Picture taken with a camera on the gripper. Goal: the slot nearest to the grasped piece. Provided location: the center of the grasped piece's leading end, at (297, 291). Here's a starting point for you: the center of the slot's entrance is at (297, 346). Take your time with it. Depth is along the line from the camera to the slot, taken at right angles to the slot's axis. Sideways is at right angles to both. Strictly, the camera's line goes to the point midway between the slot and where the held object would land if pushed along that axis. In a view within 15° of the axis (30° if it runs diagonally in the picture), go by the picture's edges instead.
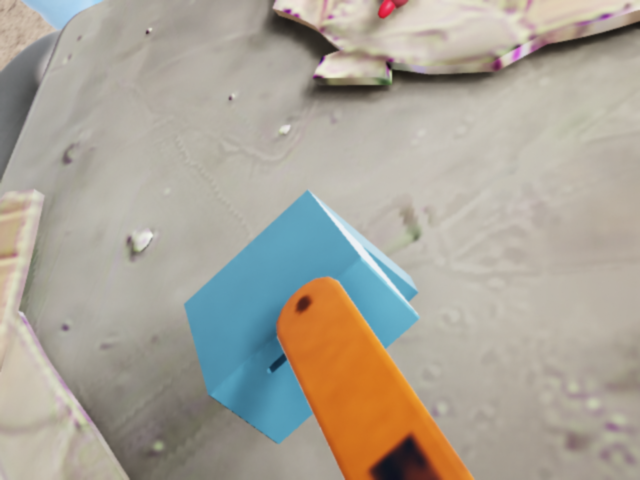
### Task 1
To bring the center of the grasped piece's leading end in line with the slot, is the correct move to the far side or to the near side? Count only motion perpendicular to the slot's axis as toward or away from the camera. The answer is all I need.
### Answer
far side

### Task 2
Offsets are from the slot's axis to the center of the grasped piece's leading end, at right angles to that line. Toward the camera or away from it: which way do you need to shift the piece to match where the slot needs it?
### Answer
Away

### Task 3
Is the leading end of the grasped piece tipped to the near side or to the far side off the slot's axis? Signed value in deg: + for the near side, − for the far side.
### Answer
1

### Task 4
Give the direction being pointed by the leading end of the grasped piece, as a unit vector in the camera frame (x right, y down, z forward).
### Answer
[-0.31, -0.44, 0.85]

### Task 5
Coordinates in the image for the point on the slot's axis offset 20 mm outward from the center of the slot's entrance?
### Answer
(329, 411)

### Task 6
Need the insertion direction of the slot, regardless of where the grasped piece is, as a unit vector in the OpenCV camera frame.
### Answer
[-0.30, -0.43, 0.85]

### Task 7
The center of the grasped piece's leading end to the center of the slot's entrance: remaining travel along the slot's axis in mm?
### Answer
1.6 mm

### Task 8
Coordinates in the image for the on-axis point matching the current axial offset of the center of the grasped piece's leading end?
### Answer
(299, 350)

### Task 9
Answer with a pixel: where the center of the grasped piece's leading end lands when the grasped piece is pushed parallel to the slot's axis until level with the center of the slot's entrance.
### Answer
(295, 287)
